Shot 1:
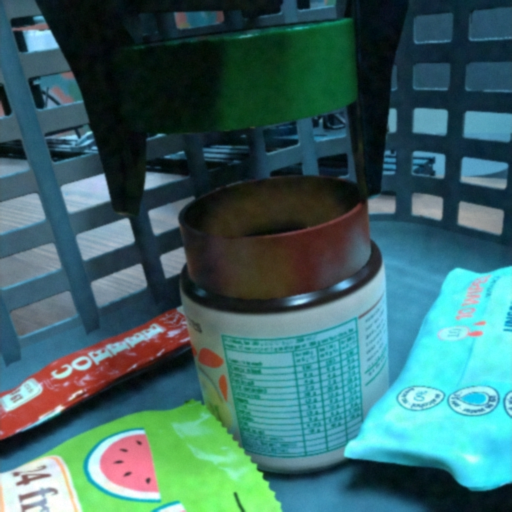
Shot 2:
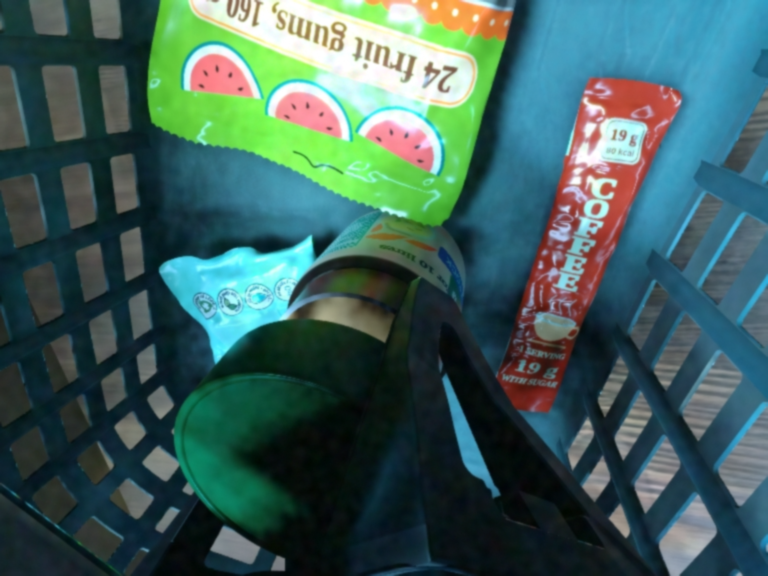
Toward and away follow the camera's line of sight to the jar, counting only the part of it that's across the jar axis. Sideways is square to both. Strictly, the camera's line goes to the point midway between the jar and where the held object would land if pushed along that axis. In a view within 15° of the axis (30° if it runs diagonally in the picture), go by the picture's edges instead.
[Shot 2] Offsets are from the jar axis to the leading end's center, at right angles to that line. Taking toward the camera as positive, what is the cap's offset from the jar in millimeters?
5.5 mm
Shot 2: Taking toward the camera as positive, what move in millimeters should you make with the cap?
-5.5 mm
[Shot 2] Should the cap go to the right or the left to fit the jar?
It should go to the left.
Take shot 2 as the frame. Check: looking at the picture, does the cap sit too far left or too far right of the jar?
Too far right
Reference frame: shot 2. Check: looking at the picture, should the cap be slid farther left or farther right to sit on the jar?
Farther left
